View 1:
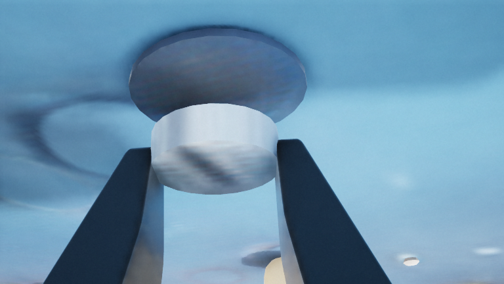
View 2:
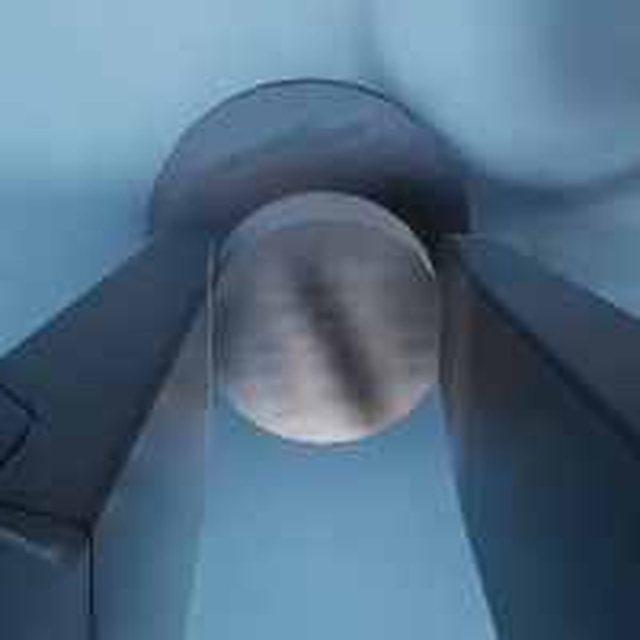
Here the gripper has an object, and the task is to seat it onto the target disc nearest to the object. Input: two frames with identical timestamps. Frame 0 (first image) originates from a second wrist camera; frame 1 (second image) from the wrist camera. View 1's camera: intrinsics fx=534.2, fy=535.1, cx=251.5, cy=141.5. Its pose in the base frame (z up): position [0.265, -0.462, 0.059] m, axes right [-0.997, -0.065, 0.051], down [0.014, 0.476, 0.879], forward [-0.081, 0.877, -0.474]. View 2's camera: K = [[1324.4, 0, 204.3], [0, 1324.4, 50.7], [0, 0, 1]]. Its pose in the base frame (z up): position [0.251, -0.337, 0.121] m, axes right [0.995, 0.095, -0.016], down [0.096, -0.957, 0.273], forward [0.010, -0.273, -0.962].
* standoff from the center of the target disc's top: 9.3 mm
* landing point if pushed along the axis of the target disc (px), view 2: (313, 255)
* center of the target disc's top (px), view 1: (218, 93)
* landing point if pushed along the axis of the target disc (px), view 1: (214, 87)
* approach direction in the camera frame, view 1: [-0.05, -0.88, 0.47]
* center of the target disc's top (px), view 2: (307, 238)
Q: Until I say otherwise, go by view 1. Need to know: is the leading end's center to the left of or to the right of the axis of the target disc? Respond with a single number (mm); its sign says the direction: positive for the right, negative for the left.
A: -0.7
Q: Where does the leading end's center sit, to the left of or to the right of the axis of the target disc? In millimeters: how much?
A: 0.7 mm left
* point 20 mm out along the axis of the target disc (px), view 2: (322, 343)
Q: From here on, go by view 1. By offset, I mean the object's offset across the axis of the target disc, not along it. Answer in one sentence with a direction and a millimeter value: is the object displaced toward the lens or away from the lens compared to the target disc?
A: It is displaced 1.7 mm toward the lens.
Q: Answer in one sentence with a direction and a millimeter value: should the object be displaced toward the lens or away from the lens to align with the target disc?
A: It should be displaced 1.7 mm away from the lens.
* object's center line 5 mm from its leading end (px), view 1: (215, 165)
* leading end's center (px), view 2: (320, 301)
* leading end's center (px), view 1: (215, 136)
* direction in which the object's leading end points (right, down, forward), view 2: [0.01, -0.26, 0.97]
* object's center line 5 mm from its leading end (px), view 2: (325, 328)
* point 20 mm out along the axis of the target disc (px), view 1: (221, 203)
